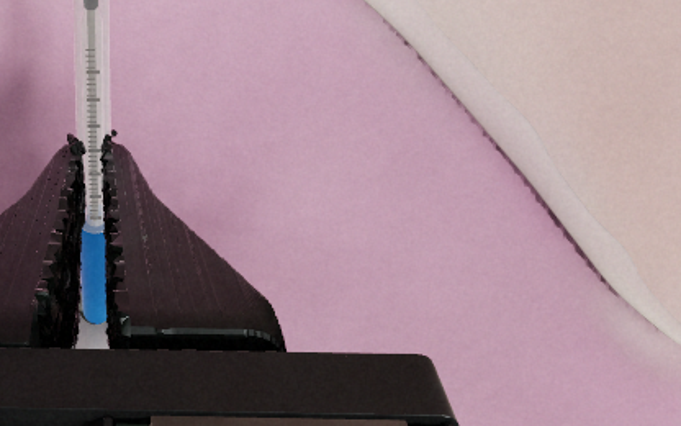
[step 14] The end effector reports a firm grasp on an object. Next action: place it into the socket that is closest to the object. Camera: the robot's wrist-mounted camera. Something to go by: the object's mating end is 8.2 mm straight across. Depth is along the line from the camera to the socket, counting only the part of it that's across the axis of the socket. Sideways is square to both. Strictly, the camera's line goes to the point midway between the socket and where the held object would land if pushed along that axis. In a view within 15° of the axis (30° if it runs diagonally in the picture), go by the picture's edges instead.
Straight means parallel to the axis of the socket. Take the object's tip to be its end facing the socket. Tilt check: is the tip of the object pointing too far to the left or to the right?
right

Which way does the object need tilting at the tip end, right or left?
Left

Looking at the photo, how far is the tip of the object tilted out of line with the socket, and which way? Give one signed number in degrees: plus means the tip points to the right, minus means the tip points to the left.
14°

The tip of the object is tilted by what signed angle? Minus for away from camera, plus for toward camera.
+3°

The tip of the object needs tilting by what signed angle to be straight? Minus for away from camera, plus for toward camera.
-3°

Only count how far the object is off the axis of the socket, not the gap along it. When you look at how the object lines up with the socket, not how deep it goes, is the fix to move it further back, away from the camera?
Yes

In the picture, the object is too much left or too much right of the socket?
Too much right

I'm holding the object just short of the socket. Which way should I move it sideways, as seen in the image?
Left.
